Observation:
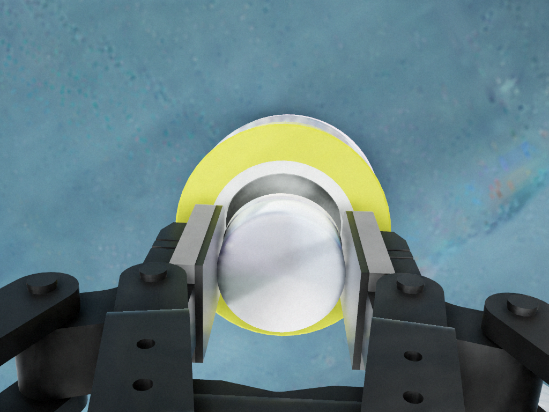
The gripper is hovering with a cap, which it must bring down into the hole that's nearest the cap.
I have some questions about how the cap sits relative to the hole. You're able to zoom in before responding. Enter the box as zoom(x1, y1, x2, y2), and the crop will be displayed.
zoom(130, 130, 400, 400)
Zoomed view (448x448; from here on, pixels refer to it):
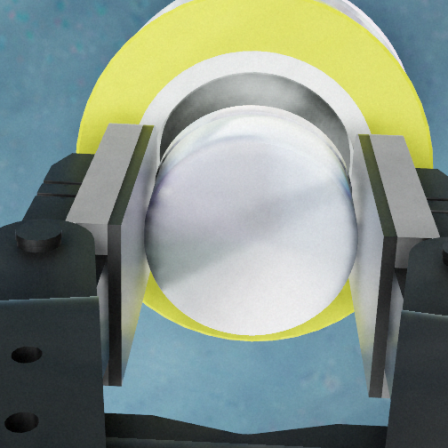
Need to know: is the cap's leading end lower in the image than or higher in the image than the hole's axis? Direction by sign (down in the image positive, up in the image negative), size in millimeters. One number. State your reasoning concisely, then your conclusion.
Leading end at (253, 193), hole at (253, 170)
Gap along the axis ≈ 2.1 mm
Pushed straight in, it lands at (253, 191)
Its miss has a component of 20.3 px down in the image
Scale that way ≈ 6.23 px/mm
Offset = 20.3 / 6.23 = 3.3 mm
Answer: +3.3
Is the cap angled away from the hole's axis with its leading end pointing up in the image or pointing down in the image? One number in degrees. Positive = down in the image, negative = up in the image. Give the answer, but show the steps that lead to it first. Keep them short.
Leading end at (253, 193)
10 mm back along its center line: (251, 217)
If it were straight, that would be at (251, 208)
The difference has a component of 9.5 px down in the image
At about 6.67 px/mm, that's 9.5 / 6.67 = 1.4 mm
Its tail end leans asin(1.4 / 10) = 8° that way, so its leading end points up in the image
Answer: -8
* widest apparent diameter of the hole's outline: 204 px
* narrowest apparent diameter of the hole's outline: 194 px
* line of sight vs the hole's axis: 11°
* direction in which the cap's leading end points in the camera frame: [0.03, -0.29, 0.96]
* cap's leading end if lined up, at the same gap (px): (253, 173)
